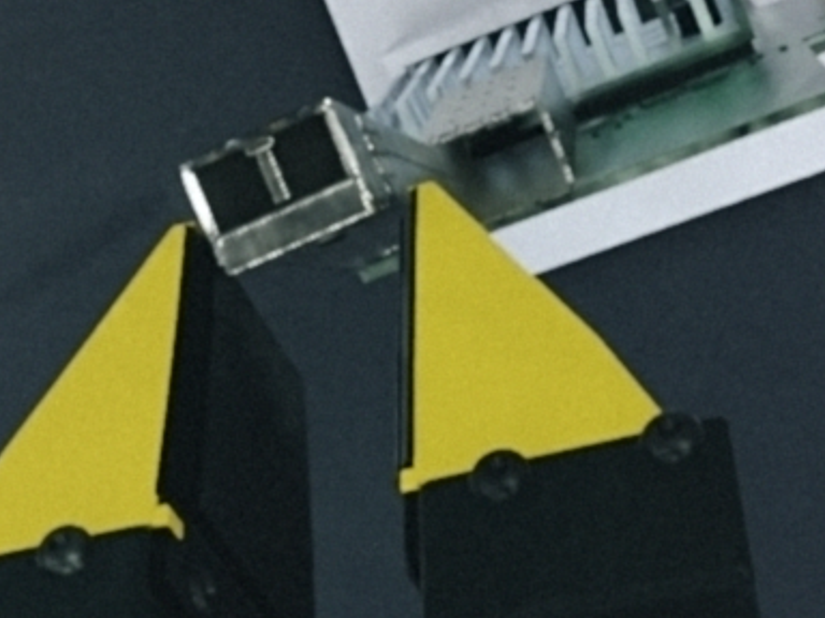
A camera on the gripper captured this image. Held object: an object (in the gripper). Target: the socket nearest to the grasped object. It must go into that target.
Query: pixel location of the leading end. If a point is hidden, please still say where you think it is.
(404, 213)
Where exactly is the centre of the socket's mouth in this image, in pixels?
(491, 171)
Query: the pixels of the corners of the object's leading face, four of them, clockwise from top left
(330, 203), (447, 151), (478, 224), (361, 275)
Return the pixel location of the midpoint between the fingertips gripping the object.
(328, 271)
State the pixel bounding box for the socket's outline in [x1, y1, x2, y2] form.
[413, 105, 570, 236]
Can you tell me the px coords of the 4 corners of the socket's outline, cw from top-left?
(413, 153), (536, 105), (570, 189), (447, 236)
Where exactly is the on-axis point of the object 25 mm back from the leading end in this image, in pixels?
(355, 201)
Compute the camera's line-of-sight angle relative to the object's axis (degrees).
11
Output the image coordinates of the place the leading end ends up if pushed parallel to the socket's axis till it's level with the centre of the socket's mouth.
(407, 207)
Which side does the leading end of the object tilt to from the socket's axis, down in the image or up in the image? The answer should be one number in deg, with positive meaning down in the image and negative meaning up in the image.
13
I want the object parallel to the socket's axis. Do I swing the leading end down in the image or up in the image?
Up
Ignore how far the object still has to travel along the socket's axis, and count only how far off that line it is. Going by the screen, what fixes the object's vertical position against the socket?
Bring it higher
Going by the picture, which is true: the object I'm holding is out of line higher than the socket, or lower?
lower
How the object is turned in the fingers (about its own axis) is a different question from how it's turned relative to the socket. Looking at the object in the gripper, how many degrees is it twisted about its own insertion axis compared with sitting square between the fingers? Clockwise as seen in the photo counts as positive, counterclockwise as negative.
-11°
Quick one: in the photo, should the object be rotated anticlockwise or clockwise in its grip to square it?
It should be rotated clockwise in its grip.
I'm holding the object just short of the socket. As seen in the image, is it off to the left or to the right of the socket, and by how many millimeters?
To the left, 8.9 mm
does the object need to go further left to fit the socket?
no
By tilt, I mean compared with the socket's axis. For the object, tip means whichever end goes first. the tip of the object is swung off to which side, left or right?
right
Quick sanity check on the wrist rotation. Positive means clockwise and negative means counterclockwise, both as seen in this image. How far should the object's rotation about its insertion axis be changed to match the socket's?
3°
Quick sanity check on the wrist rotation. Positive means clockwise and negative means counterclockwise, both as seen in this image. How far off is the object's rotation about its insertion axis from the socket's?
-3°
